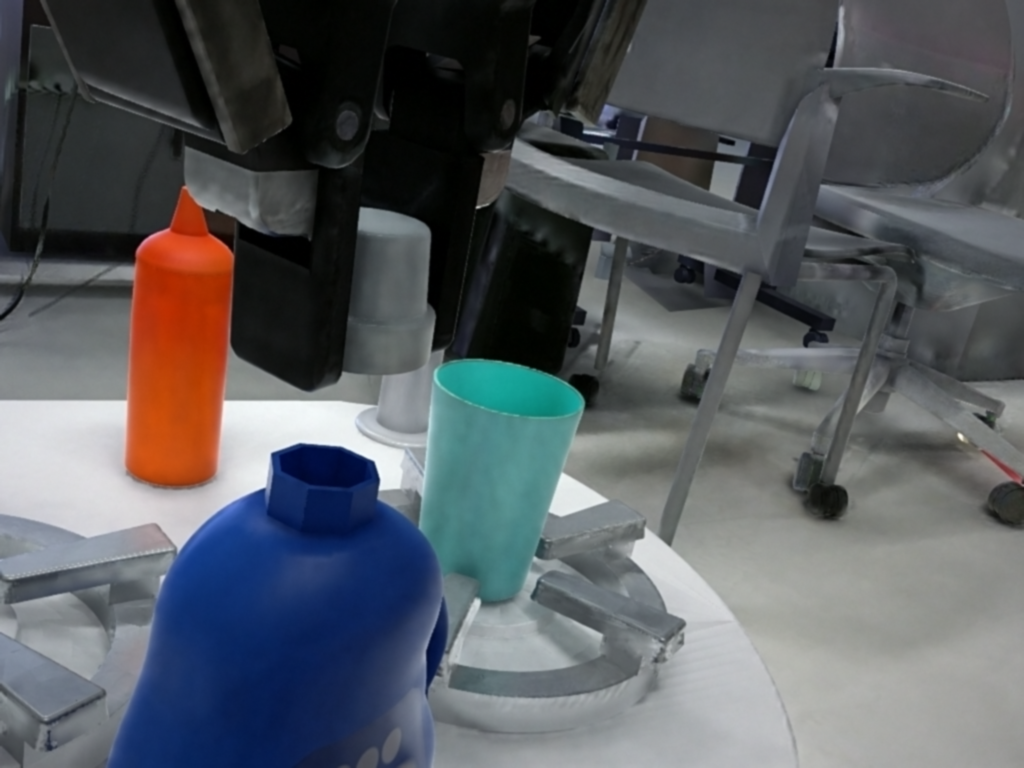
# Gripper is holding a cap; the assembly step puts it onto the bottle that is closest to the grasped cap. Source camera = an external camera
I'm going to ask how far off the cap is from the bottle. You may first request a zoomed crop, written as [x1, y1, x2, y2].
[110, 130, 520, 540]
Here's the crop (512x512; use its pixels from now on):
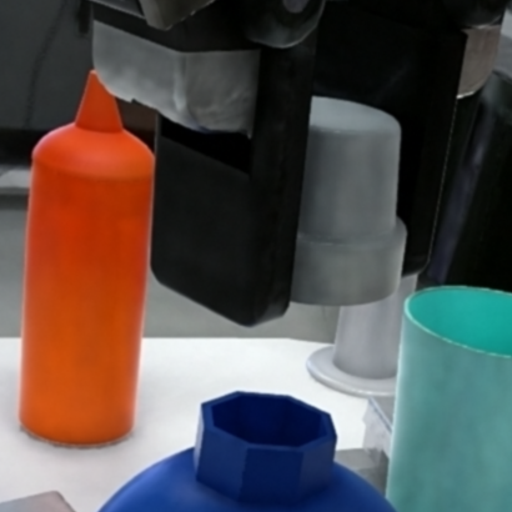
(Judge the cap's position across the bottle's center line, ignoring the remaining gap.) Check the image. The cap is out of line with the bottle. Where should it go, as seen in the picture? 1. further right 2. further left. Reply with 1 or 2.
2
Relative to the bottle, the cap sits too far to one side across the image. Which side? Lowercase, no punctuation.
right
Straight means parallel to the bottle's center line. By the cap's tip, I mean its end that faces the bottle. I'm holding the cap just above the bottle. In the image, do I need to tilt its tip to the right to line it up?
No
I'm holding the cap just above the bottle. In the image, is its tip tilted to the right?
Yes
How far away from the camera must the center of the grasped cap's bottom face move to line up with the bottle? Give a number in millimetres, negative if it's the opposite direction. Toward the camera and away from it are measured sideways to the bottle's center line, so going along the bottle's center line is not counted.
-8.7
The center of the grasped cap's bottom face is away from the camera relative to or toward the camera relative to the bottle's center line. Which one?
Away
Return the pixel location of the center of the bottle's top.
[269, 419]
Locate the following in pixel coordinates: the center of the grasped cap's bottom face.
[311, 275]
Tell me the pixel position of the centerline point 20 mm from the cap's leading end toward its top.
[328, 138]
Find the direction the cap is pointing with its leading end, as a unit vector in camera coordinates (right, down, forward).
[-0.17, 0.93, 0.34]
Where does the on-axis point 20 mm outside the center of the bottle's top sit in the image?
[289, 286]
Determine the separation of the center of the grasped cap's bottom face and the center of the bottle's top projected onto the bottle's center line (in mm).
19.1 mm
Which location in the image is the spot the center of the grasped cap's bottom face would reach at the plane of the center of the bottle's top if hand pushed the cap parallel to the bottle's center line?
[291, 397]
